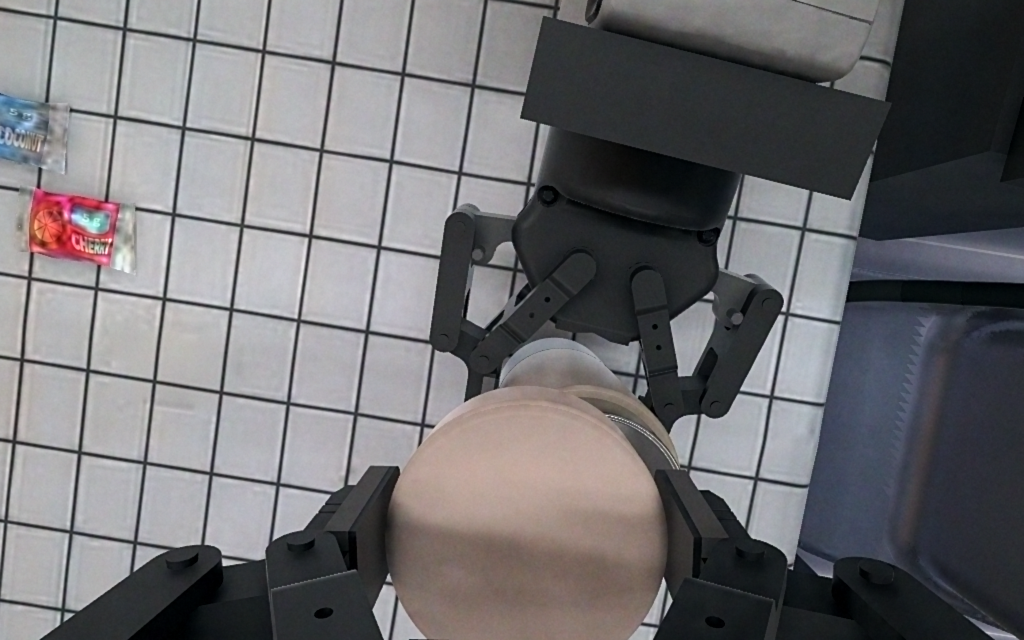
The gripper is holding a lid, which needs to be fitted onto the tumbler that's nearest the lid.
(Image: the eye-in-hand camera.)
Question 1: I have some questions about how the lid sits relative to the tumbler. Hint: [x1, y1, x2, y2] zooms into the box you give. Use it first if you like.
[230, 50, 820, 640]
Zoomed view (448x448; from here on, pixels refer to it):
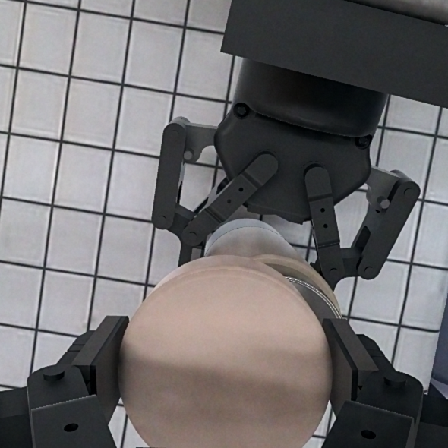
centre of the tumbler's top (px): (272,348)
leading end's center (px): (225,346)
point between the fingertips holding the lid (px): (225,346)
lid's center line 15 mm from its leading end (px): (224,361)
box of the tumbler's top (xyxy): [197, 274, 348, 421]
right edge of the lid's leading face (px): (315,330)
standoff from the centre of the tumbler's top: 1.23 cm
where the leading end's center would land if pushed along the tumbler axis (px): (224,333)

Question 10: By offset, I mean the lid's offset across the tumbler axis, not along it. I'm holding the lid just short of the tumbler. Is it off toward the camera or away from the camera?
It's off toward the camera.

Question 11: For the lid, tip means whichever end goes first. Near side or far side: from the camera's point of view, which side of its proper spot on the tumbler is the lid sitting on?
Near side

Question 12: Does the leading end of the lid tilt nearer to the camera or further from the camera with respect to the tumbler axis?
further

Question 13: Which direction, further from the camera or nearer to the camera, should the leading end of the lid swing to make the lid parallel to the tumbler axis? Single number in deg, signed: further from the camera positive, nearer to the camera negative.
-3

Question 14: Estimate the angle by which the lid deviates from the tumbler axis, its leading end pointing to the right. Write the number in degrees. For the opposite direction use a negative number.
1
